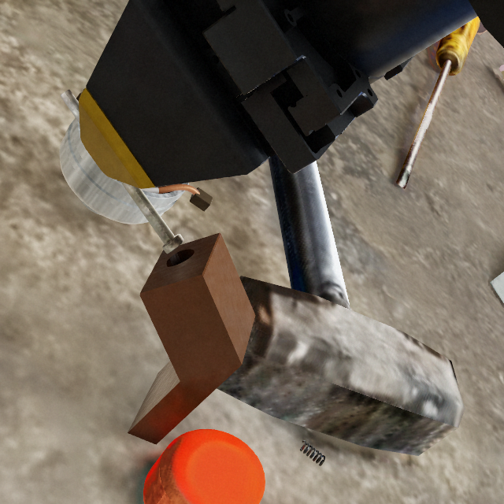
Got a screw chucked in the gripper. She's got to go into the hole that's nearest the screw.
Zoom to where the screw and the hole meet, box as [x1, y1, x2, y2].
[100, 170, 220, 290]
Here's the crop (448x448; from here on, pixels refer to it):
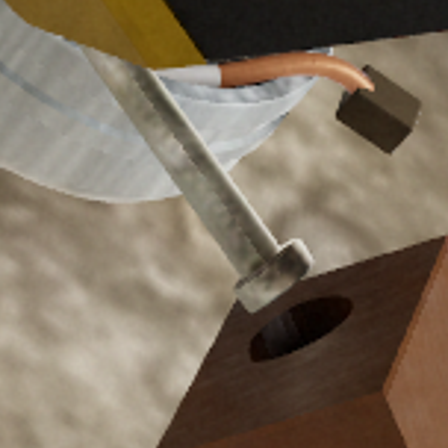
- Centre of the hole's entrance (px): (300, 326)
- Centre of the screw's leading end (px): (284, 287)
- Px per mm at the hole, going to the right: 10.8
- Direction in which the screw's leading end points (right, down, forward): [0.57, 0.81, 0.16]
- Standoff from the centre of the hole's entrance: 4 mm
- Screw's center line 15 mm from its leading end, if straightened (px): (221, 143)
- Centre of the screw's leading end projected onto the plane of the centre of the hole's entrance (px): (301, 326)
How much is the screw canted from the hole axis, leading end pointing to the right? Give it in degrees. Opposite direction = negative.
12
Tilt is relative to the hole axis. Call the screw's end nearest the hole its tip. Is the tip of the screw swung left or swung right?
It's swung right.
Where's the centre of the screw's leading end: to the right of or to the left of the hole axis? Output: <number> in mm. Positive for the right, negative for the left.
0
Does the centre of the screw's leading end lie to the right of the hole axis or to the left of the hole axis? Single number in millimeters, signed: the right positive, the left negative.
0
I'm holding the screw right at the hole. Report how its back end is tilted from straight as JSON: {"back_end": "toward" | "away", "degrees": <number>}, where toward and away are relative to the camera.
{"back_end": "away", "degrees": 11}
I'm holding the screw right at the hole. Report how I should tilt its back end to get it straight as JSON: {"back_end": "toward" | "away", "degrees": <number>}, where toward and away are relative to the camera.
{"back_end": "toward", "degrees": 11}
